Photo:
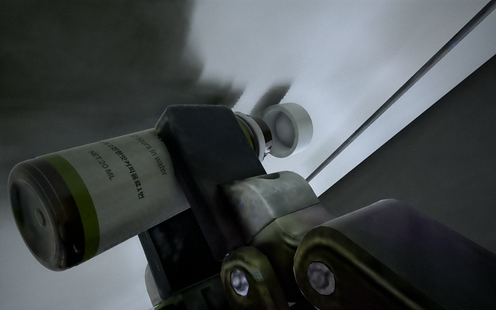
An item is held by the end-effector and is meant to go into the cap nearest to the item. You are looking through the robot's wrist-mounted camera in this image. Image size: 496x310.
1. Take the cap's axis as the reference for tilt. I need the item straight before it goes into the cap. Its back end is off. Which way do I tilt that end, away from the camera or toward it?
Away from the camera.
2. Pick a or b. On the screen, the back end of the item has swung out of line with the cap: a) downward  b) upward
a
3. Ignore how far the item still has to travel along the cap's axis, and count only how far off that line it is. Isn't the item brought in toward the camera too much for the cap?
Yes
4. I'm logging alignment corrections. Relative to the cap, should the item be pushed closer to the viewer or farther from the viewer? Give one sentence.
It should be pushed farther from the viewer.
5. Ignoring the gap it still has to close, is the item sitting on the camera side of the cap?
Yes
